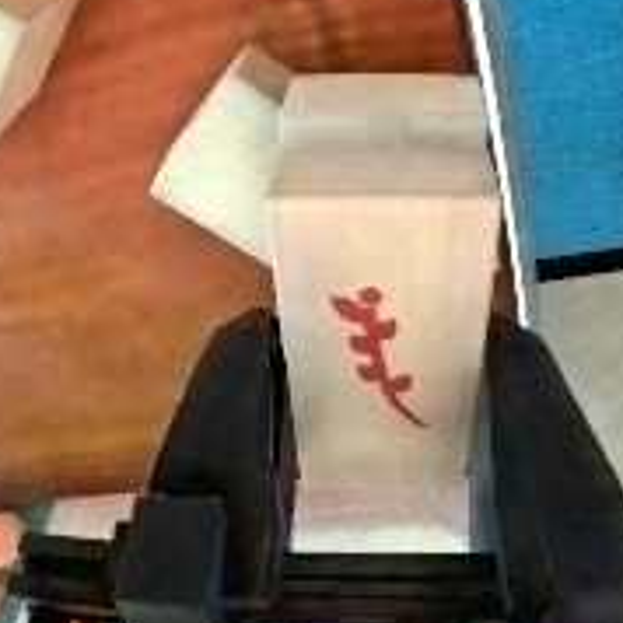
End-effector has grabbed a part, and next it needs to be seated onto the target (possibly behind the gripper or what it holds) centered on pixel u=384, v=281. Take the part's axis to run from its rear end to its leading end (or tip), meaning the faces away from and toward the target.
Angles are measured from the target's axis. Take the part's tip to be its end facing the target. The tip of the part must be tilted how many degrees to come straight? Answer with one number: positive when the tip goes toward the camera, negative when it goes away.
+4°

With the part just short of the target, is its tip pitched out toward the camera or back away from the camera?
Back away from the camera

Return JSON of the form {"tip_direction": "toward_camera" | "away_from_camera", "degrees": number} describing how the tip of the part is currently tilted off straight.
{"tip_direction": "away_from_camera", "degrees": 4}

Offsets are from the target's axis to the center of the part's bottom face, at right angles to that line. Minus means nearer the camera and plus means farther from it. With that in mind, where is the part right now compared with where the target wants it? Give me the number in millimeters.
+3.9 mm

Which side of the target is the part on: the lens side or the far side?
the far side

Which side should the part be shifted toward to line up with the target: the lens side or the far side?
the lens side
